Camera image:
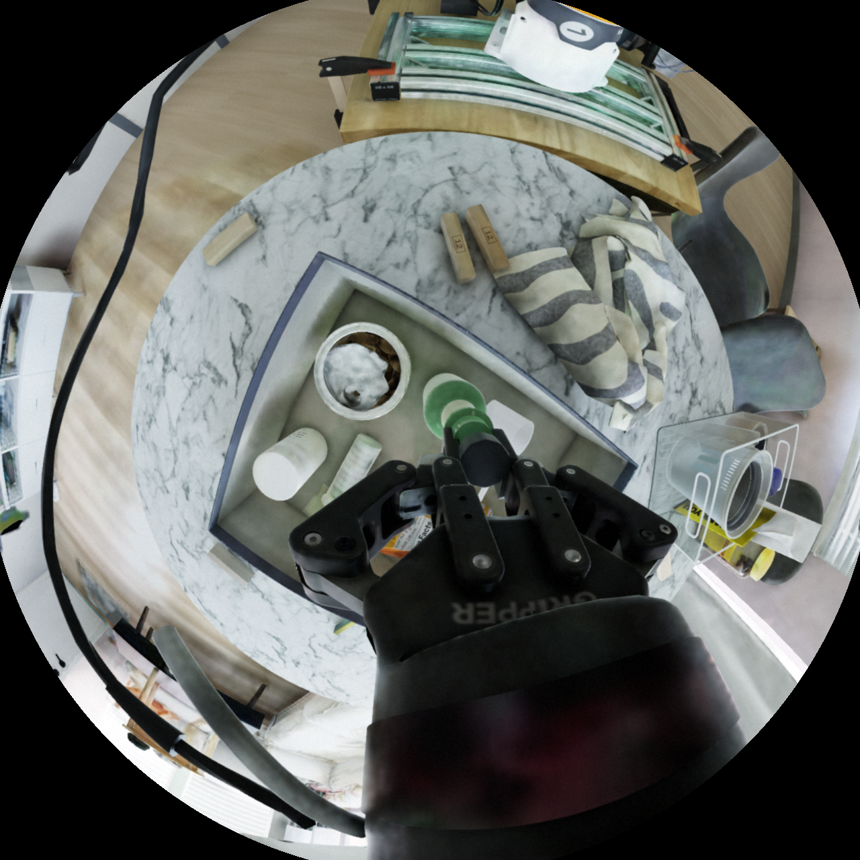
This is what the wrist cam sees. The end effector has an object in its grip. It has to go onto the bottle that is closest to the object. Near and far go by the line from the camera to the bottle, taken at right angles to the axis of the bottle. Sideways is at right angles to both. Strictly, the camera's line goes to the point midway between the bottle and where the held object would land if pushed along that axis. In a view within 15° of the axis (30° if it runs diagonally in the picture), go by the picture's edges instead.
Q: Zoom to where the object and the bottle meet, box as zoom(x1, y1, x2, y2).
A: zoom(420, 400, 530, 510)
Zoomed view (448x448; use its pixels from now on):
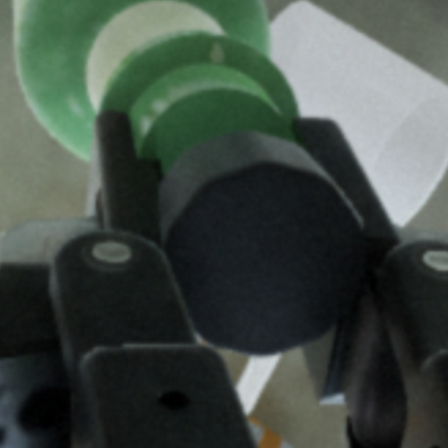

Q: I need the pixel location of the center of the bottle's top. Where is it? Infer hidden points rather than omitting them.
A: (218, 169)

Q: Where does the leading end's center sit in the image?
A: (242, 222)

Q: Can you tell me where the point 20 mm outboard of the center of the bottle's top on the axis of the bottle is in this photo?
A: (249, 220)

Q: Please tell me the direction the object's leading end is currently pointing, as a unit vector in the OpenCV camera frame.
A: [-0.01, -0.24, 0.97]

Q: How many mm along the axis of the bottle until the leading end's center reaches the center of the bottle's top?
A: 6.2 mm

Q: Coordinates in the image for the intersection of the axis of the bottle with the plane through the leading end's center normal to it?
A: (227, 183)

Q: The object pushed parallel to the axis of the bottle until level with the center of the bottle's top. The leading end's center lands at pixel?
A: (233, 206)

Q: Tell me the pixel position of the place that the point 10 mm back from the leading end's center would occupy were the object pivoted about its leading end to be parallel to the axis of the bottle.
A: (258, 250)

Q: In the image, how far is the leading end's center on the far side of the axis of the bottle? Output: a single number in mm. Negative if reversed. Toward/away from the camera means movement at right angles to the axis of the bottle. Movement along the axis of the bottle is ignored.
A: 5.1

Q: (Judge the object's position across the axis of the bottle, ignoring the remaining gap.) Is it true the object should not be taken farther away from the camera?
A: Yes

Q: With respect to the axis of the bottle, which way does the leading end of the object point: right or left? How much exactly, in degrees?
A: 1 degree right

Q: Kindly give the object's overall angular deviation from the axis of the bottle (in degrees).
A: 1
